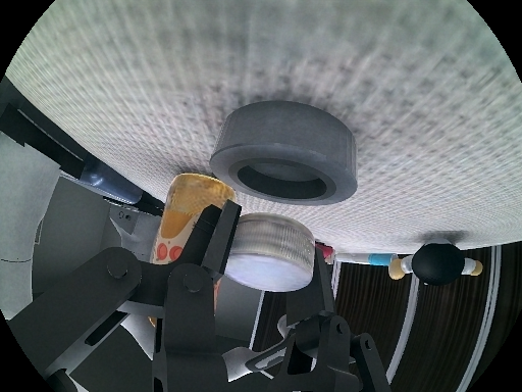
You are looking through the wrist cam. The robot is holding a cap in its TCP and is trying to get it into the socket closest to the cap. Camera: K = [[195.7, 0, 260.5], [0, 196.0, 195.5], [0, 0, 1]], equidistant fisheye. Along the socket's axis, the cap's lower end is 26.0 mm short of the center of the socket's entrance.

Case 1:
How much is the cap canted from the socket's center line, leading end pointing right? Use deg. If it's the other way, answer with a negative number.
0
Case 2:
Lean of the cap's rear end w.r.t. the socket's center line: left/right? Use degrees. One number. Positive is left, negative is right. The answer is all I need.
0
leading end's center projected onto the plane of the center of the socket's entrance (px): [280, 187]
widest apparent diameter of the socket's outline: 91 px
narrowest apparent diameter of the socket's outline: 32 px
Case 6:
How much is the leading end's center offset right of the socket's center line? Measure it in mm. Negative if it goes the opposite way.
-0.2
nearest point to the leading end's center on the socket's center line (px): [271, 240]
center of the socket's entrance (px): [281, 184]
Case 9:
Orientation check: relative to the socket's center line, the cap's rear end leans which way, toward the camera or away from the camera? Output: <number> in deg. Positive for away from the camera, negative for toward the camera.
-29
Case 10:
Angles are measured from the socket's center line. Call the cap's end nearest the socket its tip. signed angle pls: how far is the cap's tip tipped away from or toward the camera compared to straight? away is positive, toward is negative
+29°
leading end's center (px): [270, 240]
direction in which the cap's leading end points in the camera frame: [0.19, -0.69, 0.69]
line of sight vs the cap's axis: 58°
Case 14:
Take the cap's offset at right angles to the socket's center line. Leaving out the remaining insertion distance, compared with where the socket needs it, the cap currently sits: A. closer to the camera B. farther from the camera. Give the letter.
B
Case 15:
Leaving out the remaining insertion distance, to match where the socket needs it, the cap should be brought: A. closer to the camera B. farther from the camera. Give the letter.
A
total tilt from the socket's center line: 29°
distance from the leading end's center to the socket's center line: 4.2 mm
